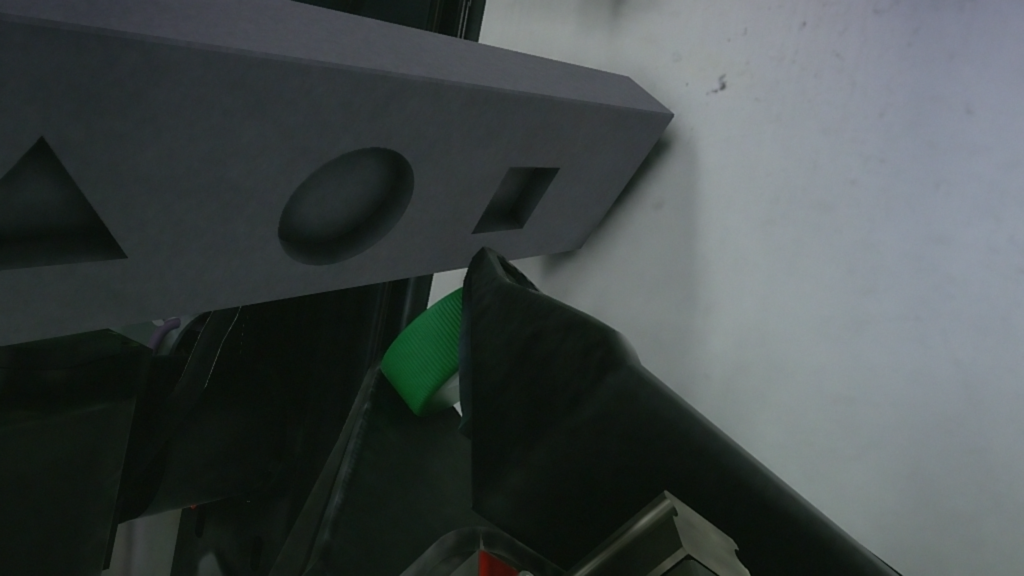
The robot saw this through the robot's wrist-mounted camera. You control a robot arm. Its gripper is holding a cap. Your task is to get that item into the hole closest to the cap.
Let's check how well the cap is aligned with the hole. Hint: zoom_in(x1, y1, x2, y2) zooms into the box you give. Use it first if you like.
zoom_in(100, 60, 530, 490)
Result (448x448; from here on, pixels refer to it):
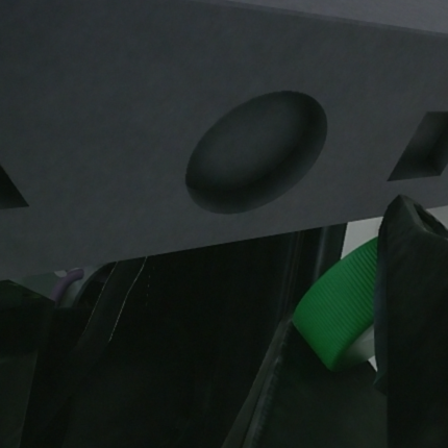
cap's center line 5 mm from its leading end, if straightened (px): (368, 296)
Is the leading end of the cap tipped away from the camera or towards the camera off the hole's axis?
towards
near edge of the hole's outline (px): (226, 113)
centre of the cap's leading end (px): (354, 278)
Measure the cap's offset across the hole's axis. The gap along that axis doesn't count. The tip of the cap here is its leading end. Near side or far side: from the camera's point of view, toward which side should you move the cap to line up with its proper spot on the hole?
Near side
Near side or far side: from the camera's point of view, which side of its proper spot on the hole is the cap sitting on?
Far side
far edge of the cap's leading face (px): (366, 293)
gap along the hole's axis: 34.4 mm
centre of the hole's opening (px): (260, 156)
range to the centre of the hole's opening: 14.9 cm
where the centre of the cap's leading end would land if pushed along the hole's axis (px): (266, 168)
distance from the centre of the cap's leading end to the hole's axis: 4.6 mm
